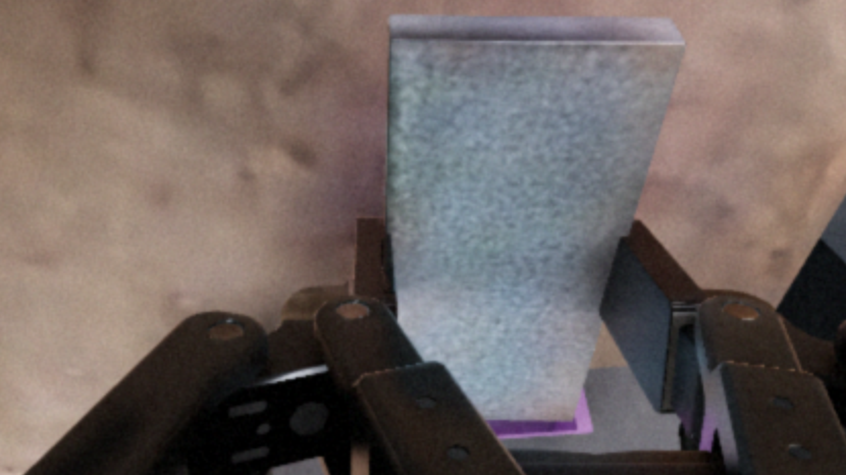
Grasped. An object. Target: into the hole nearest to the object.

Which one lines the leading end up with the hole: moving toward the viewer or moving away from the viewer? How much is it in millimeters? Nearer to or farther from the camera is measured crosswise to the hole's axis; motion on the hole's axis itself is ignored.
0 mm
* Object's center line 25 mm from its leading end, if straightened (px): [481, 364]
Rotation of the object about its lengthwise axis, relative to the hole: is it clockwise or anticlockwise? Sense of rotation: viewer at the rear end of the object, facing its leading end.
Clockwise
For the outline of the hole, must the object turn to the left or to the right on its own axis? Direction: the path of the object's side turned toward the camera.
Right
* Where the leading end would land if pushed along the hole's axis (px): [473, 415]
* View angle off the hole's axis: 21°
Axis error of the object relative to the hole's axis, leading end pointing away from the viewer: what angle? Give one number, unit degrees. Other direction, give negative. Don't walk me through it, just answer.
-12
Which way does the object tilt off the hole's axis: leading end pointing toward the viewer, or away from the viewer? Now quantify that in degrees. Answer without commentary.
Toward, 12°
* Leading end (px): [474, 406]
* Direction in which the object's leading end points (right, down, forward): [0.00, 0.76, 0.65]
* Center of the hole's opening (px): [474, 415]
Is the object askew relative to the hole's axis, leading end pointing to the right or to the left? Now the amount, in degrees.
Left, 1°
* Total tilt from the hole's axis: 12°
